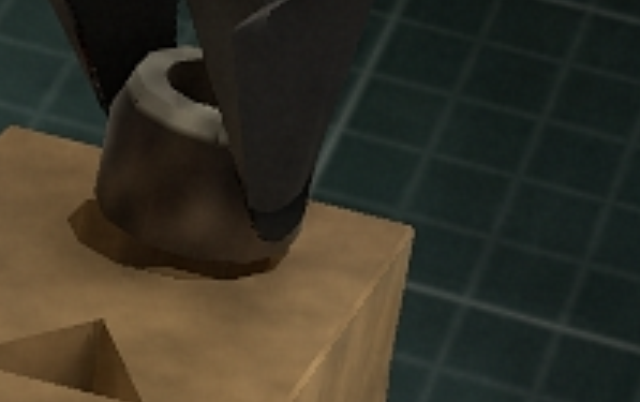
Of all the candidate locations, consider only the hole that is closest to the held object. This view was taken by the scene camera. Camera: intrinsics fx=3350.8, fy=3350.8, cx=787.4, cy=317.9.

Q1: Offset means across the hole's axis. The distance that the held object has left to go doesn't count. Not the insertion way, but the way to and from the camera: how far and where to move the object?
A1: 2.8 mm farther from the camera
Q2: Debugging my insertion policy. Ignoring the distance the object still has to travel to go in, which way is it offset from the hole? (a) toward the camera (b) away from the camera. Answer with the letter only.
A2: a
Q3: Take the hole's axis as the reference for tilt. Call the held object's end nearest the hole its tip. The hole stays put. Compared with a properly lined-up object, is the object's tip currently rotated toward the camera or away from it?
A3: The tip is rotated 4° away from the camera.
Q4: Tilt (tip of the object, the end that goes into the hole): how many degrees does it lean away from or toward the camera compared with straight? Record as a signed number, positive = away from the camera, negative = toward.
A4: 4°
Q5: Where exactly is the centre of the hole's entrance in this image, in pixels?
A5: [178, 234]
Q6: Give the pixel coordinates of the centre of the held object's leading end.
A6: [197, 212]
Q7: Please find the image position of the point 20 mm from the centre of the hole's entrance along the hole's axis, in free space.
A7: [210, 33]
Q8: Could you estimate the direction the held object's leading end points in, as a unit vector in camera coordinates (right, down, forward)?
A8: [-0.27, 0.87, 0.42]
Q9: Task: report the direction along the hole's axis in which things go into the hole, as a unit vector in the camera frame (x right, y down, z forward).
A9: [-0.21, 0.90, 0.37]
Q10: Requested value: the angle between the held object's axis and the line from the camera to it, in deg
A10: 64°
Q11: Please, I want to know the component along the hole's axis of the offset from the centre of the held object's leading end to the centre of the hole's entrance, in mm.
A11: 3.6 mm
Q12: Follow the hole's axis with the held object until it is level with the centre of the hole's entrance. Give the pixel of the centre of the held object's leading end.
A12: [192, 248]
